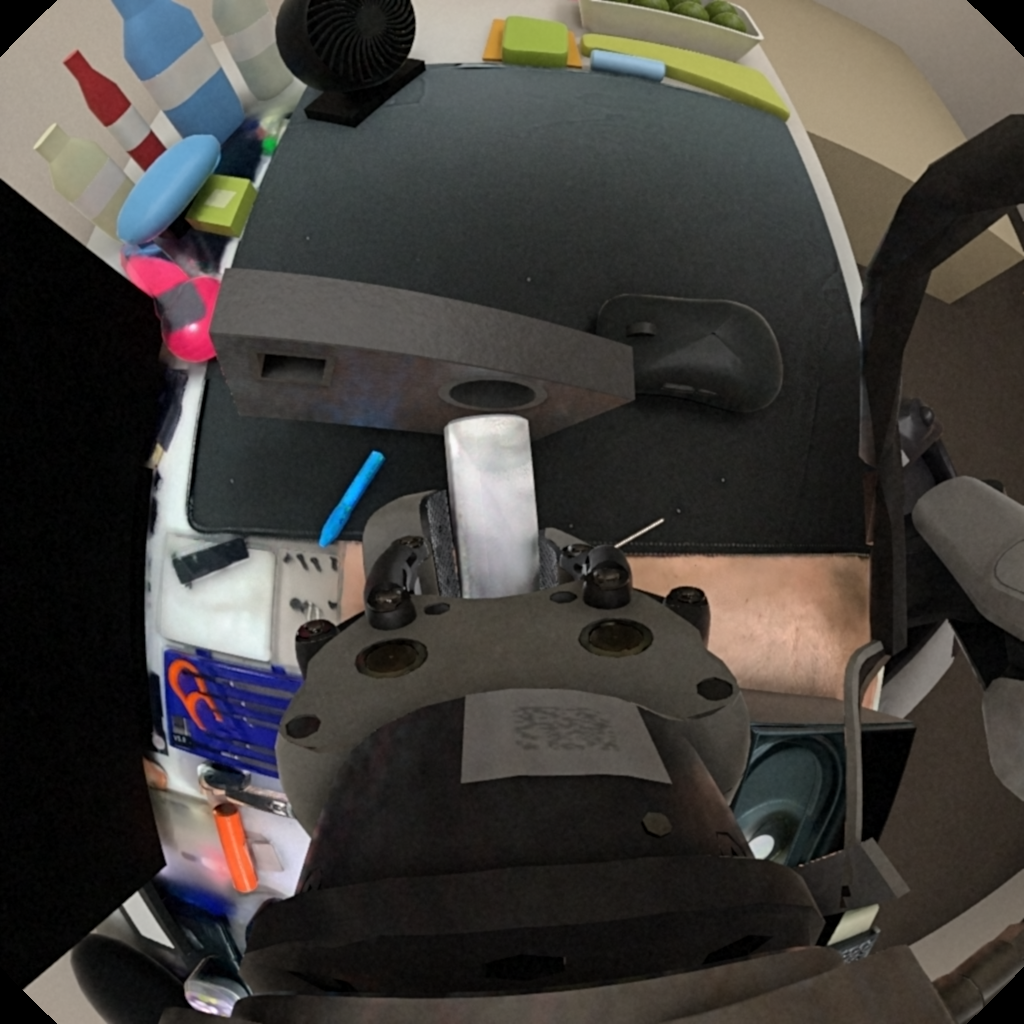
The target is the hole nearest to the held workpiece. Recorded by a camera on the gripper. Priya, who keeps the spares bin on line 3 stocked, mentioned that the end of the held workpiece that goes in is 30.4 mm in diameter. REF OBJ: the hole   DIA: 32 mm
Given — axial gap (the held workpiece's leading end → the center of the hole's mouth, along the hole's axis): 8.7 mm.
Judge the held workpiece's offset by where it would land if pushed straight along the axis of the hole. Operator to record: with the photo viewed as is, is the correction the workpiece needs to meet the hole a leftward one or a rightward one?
Rightward
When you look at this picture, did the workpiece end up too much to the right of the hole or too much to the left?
left
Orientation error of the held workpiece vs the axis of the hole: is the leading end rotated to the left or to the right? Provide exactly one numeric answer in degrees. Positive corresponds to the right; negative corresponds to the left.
-6.7
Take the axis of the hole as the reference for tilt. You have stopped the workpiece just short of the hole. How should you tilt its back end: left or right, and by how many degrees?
Left, 6.7°
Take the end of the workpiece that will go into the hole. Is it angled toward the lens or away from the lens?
Toward the lens
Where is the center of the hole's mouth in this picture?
(492, 395)
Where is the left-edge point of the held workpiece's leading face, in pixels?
(446, 422)
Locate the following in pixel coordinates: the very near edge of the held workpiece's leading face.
(485, 411)
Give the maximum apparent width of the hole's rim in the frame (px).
88
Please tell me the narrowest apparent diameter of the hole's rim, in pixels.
29
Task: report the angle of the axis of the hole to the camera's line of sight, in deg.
71.0
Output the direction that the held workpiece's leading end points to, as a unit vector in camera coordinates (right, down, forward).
[-0.09, -1.00, -0.02]
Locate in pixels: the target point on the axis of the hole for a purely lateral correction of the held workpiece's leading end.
(491, 417)
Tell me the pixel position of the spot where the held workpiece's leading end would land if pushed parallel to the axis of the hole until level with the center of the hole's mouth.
(486, 396)
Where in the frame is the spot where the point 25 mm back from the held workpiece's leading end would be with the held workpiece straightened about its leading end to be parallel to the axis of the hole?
(483, 486)
